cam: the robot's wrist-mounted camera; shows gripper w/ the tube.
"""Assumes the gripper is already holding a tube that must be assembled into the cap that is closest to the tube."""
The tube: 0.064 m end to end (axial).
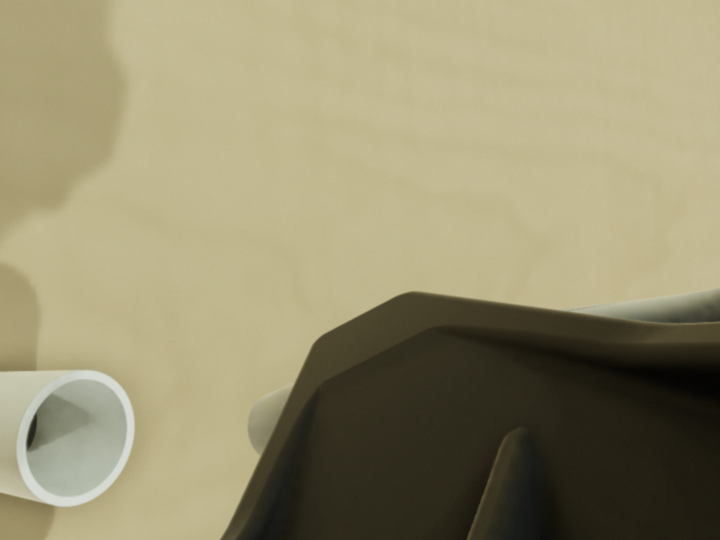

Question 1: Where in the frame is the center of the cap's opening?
(79, 437)

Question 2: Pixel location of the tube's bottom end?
(267, 426)

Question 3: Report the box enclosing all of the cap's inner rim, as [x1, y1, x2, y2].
[26, 379, 126, 496]

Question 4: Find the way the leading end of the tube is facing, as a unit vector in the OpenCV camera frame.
[-0.83, 0.23, 0.50]

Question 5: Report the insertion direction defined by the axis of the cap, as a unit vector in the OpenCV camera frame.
[-0.84, 0.09, 0.53]

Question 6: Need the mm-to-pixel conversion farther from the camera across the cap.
7.6

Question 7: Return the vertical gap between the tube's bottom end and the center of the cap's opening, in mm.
22 mm

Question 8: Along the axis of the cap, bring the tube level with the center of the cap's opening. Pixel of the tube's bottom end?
(134, 415)

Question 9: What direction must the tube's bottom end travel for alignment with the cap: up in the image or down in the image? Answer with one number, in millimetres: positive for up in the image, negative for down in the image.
-3

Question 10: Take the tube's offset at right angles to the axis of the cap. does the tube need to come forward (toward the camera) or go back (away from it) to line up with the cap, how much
forward, 7 mm

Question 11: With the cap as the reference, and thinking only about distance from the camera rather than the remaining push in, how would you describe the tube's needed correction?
Closer to the camera

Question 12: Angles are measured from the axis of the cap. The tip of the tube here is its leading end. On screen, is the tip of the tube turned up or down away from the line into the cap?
down

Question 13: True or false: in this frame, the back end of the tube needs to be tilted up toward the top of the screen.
False
